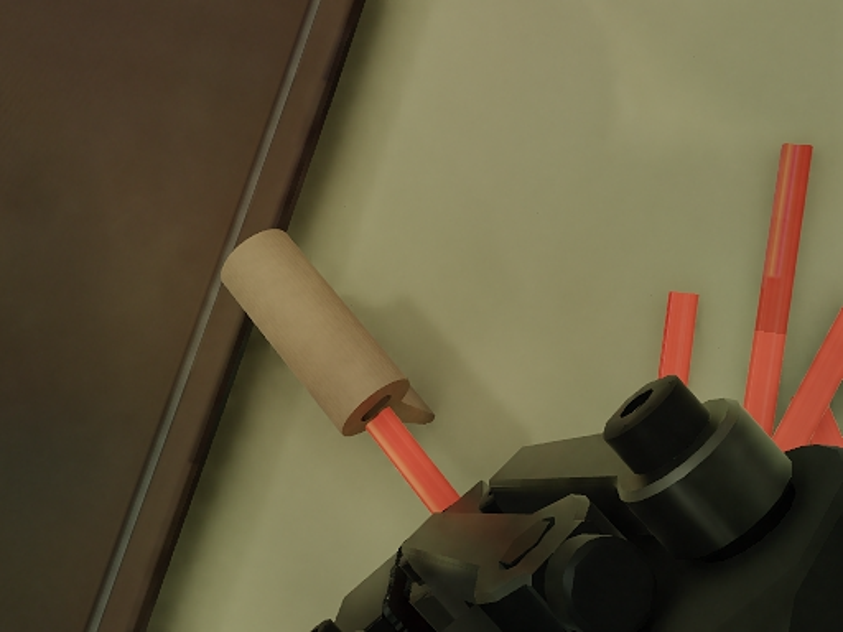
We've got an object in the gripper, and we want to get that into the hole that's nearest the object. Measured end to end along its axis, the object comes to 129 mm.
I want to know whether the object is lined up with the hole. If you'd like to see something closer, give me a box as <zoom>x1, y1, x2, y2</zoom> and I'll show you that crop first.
<zoom>300, 370, 470, 540</zoom>
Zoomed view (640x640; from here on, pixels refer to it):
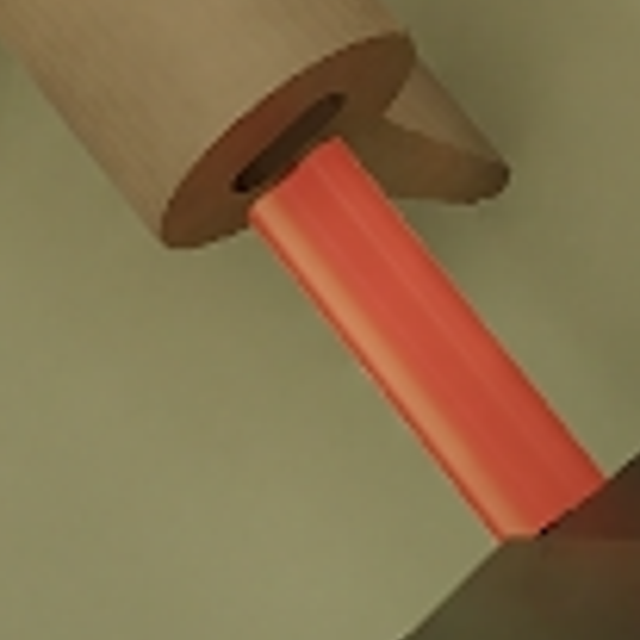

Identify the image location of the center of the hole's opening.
[288, 143]

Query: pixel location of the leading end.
[294, 179]

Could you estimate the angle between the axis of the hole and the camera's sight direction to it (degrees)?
72 deg

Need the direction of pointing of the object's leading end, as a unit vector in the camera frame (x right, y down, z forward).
[-0.60, -0.71, 0.35]

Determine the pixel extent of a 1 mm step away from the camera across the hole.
5.7

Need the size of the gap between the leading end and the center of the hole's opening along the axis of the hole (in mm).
1.9 mm

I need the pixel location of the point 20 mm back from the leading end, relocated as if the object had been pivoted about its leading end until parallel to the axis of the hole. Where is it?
[528, 469]
